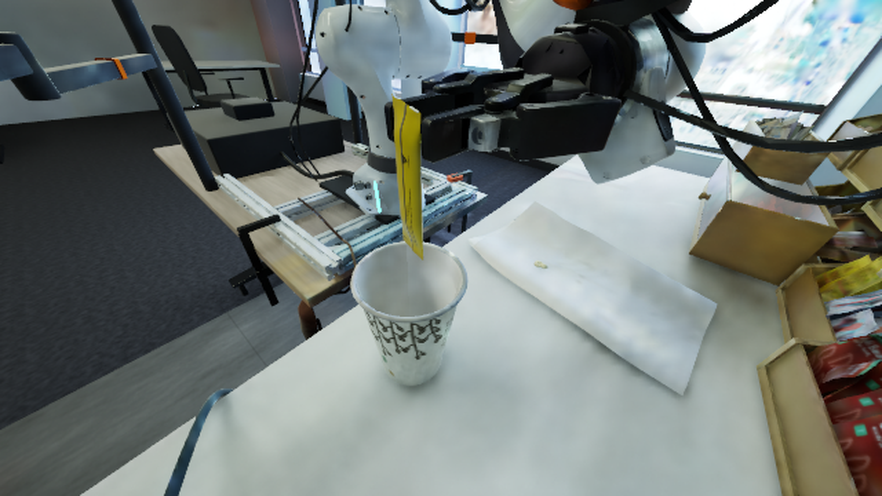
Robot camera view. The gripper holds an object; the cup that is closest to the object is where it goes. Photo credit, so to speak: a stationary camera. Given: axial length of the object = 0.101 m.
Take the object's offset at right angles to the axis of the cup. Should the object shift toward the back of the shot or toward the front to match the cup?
Toward the front
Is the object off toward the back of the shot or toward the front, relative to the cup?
Toward the back
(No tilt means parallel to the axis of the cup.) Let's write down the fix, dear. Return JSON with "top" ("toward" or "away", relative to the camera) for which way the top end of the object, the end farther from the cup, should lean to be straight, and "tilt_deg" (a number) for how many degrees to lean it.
{"top": "away", "tilt_deg": 3}
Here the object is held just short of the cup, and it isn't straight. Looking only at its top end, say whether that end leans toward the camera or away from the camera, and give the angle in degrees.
Toward the camera, 3°
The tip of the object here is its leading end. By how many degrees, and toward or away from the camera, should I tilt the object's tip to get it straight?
3 degrees, toward the camera.
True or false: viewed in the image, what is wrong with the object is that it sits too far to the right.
True
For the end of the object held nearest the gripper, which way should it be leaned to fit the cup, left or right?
right
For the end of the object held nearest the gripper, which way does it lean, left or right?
left
